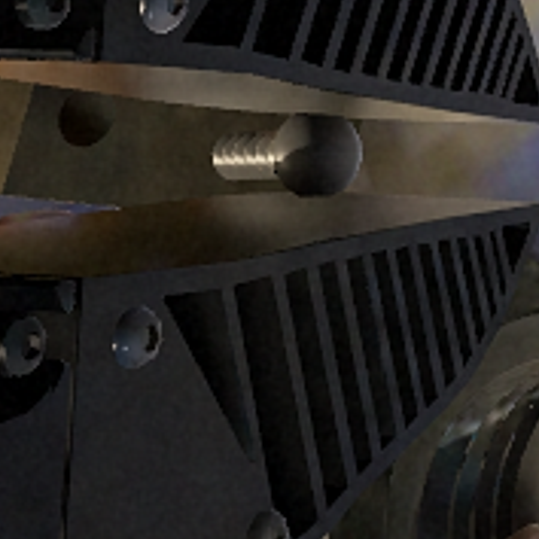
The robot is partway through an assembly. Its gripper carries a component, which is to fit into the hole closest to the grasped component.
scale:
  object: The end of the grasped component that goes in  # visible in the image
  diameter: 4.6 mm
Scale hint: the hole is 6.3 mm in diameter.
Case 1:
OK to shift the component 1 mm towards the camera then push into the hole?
Not yet. That move goes the wrong way. Swing the component's tail end 11° down in the image and 12° away from the camera, pivoting on its leading end. Shift the component 1 mm away from the camera. Then guide it straight in.
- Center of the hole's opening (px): (87, 116)
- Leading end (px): (221, 156)
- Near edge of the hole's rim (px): (61, 108)
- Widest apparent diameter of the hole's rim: 66 px
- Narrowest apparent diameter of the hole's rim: 52 px
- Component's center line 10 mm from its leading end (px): (289, 154)
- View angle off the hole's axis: 41°
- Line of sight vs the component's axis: 34°
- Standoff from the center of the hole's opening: 19 mm
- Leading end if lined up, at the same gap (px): (228, 160)
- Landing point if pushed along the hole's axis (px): (80, 112)
